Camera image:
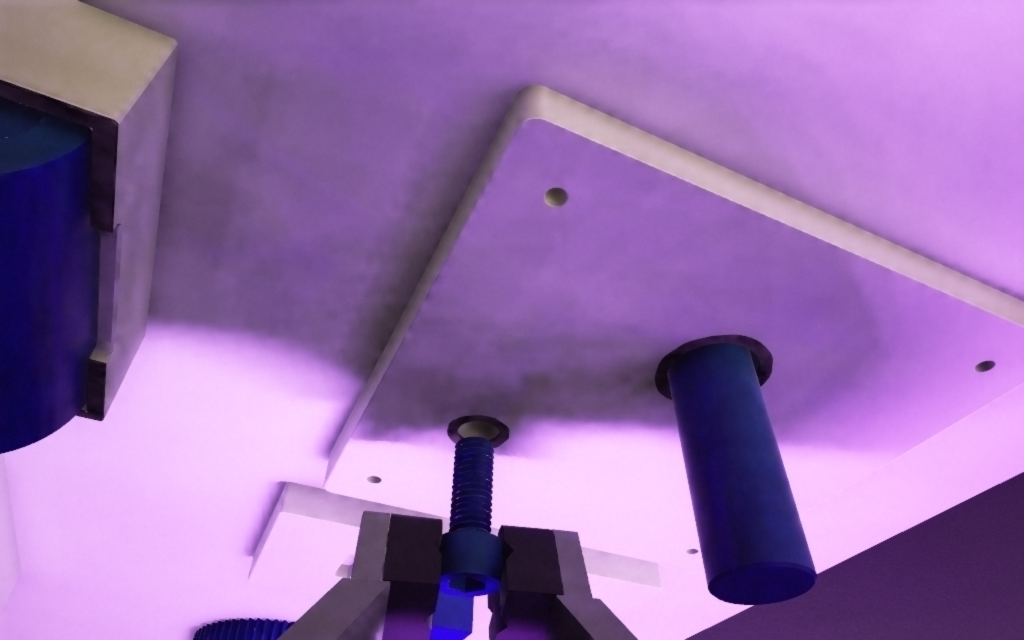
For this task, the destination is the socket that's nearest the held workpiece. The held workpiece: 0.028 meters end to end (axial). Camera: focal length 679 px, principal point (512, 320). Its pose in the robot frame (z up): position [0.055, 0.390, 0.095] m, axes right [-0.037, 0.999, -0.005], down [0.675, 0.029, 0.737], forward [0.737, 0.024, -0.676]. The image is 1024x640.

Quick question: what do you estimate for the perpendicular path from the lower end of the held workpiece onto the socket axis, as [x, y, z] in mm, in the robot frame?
[1.6, 0.6, 0.0]
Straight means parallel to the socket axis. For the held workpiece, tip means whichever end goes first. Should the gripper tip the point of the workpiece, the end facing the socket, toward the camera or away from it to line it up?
Away from it
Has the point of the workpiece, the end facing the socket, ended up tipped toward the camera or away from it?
Toward the camera
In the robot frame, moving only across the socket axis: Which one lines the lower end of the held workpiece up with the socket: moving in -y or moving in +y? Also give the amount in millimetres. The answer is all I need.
+y, 1 mm
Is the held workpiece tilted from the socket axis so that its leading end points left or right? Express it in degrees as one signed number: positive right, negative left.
0
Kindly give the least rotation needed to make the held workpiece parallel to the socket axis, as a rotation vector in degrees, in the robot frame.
[0, -2, 0]
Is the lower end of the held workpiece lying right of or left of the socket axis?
left
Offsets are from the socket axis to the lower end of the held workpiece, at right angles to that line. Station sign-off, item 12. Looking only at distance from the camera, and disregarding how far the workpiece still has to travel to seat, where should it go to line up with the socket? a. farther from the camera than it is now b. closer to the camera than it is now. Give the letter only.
a
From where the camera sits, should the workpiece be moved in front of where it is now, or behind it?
behind
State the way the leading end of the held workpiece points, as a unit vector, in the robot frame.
[-0.04, 0.01, -1.00]
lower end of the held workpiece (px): (474, 446)
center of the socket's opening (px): (478, 433)
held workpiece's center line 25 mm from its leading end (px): (468, 568)
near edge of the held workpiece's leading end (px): (475, 436)
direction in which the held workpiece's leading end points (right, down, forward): [0.01, -0.76, 0.65]
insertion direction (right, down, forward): [0.01, -0.74, 0.68]
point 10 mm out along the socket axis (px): (476, 475)
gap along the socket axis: 4 mm
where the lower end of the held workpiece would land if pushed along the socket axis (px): (475, 428)
